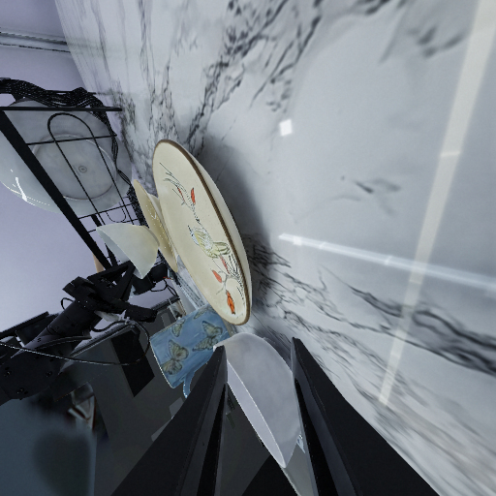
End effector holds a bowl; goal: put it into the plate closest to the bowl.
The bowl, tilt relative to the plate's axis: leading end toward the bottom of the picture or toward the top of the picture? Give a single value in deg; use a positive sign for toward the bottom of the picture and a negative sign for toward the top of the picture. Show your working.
Leading end at (151, 236)
50 mm back along its center line: (127, 250)
If it were straight, that would be at (123, 245)
The difference has a component of 5.7 px toward the bottom of the picture
At about 0.54 px/mm, that's 5.7 / 0.54 = 10.6 mm
Its tail end leans asin(10.6 / 50) = 12° that way, so its leading end points toward the top of the picture
=> -12
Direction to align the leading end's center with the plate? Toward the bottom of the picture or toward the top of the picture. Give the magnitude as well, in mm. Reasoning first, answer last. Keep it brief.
Leading end at (151, 236), plate at (155, 229)
Gap along the axis ≈ 12.5 mm
Pushed straight in, it lands at (157, 234)
Its miss has a component of 5.0 px toward the bottom of the picture
Scale that way ≈ 0.5 px/mm
Offset = 5.0 / 0.5 = 10.0 mm
=> 10.0 mm up
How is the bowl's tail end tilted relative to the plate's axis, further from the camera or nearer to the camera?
nearer
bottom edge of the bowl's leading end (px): (159, 246)
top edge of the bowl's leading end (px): (142, 225)
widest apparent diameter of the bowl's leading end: 27 px
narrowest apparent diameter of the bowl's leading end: 7 px
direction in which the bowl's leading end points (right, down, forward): [0.58, -0.57, 0.58]
